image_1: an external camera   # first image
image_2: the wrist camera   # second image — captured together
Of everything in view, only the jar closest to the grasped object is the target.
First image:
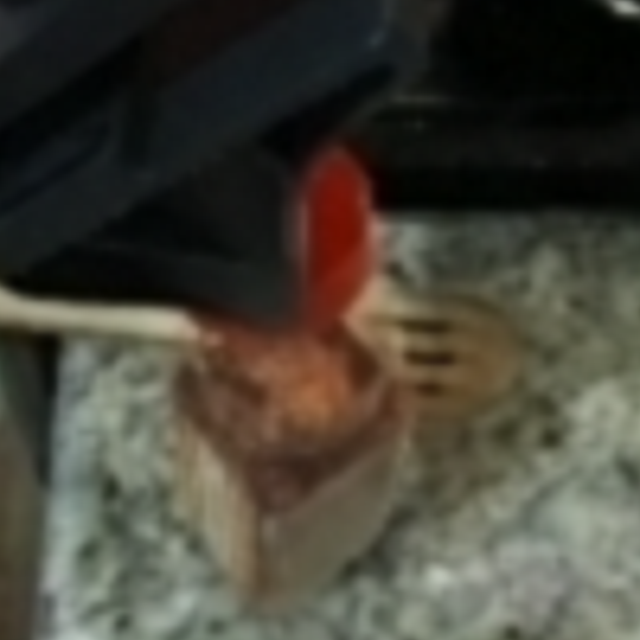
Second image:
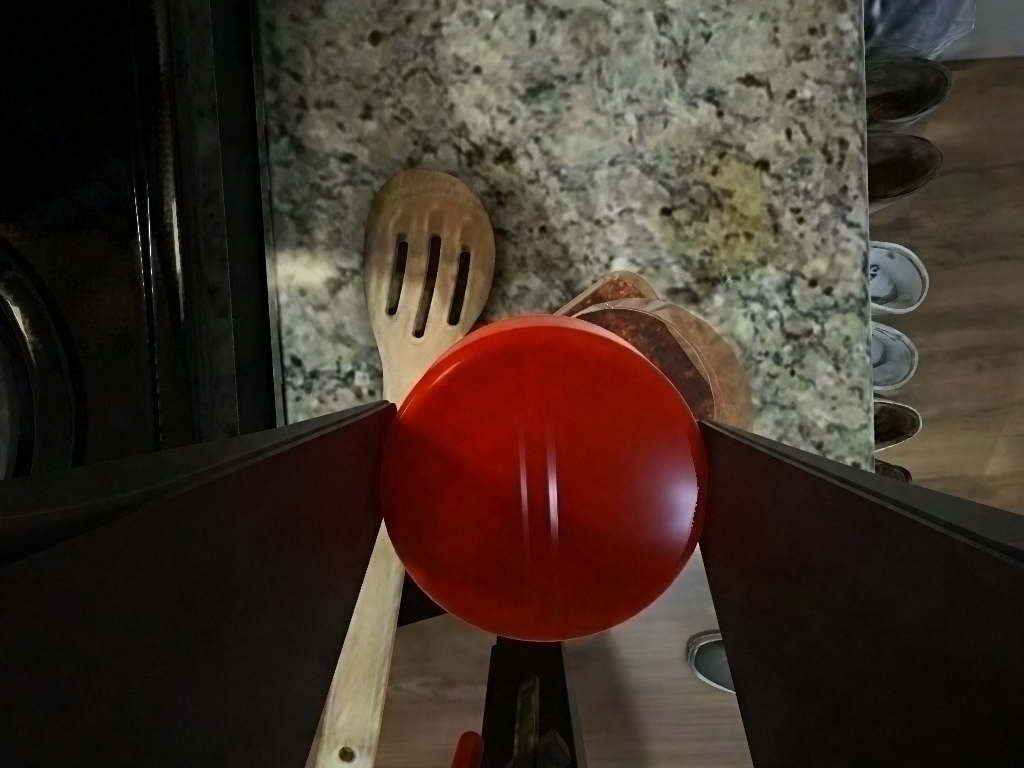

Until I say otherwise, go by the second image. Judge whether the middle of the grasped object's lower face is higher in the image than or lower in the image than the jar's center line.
lower
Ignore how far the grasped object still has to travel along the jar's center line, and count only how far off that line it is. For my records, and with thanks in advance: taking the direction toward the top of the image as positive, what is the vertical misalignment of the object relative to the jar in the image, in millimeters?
-7 mm
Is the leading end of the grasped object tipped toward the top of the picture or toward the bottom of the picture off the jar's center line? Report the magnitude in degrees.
up, 8.5 degrees
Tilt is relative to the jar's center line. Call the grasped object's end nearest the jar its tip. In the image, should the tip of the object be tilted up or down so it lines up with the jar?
down
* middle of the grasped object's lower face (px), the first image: [271, 252]
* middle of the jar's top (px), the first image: [296, 325]
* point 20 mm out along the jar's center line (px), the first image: [299, 283]
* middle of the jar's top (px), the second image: [633, 419]
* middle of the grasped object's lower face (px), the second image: [540, 454]
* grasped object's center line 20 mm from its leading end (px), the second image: [543, 491]
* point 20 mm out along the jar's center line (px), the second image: [655, 430]
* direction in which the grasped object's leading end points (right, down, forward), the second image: [0.02, -0.18, 0.98]
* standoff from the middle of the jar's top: 5 mm
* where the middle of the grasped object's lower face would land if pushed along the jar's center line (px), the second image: [539, 451]
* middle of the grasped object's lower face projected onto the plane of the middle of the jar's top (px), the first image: [271, 262]
